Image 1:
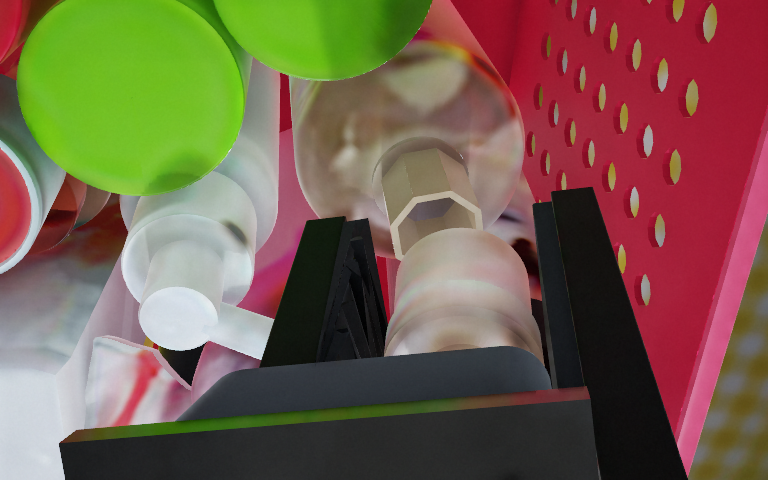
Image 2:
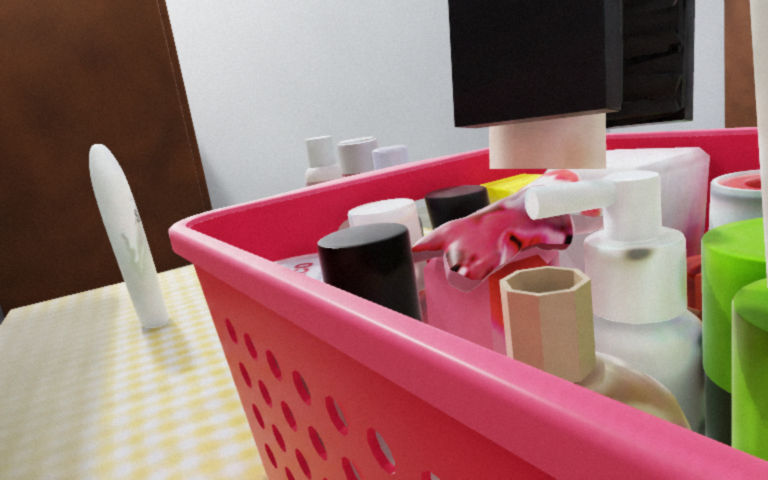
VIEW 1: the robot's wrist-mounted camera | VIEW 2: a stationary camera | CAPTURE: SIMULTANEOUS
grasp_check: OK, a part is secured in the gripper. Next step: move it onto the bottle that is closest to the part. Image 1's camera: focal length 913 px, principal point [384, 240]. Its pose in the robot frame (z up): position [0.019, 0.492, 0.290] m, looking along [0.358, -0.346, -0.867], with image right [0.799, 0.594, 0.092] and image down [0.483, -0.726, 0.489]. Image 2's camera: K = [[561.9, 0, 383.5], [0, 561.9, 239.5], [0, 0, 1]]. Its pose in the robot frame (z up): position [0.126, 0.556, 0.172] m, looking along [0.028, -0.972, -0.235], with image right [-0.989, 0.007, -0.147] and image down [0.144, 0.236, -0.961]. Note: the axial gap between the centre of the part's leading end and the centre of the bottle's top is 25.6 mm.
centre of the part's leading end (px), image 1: [461, 285]
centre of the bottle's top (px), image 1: [438, 234]
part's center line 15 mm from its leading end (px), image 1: [459, 334]
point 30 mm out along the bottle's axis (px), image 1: [462, 317]
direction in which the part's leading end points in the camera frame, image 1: [0.10, -0.49, 0.86]
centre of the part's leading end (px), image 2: [546, 168]
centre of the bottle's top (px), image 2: [542, 279]
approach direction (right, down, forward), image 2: [0.15, 0.96, 0.23]
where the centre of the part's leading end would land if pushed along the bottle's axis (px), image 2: [555, 283]
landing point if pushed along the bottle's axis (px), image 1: [440, 218]
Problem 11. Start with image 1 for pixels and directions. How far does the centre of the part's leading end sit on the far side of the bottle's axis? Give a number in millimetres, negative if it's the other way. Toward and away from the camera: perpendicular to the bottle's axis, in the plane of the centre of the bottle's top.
-3.5
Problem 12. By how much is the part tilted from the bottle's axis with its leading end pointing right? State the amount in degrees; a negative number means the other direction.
10.5
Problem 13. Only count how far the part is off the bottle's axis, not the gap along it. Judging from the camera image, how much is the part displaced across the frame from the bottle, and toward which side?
1.5 mm toward the right
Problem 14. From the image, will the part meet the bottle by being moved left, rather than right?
Yes
